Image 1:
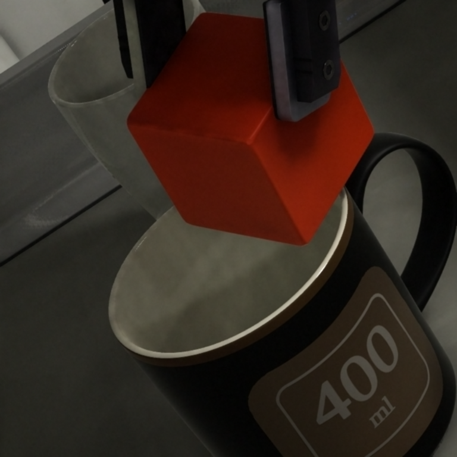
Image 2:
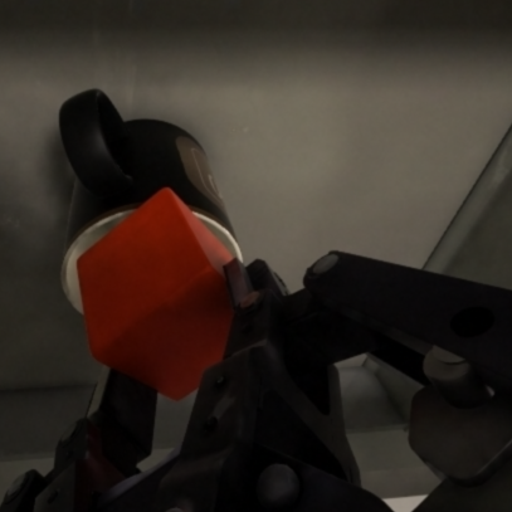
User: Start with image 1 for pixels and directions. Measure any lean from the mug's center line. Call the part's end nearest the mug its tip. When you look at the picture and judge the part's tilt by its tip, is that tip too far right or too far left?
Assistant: The tip is too far left.

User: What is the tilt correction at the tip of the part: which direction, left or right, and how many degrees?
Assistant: Right, 3°

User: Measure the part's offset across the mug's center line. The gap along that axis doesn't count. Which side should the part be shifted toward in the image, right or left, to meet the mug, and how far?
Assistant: Left, 28.8 mm

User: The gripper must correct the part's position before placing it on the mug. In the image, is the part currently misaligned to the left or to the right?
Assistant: To the right

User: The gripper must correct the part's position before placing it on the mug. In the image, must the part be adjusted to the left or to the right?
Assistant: To the left

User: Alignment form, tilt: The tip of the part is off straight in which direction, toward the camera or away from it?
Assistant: The tip is off straight by 11° away from the camera.

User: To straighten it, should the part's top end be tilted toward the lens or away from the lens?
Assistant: Away from the lens, 11 degrees.
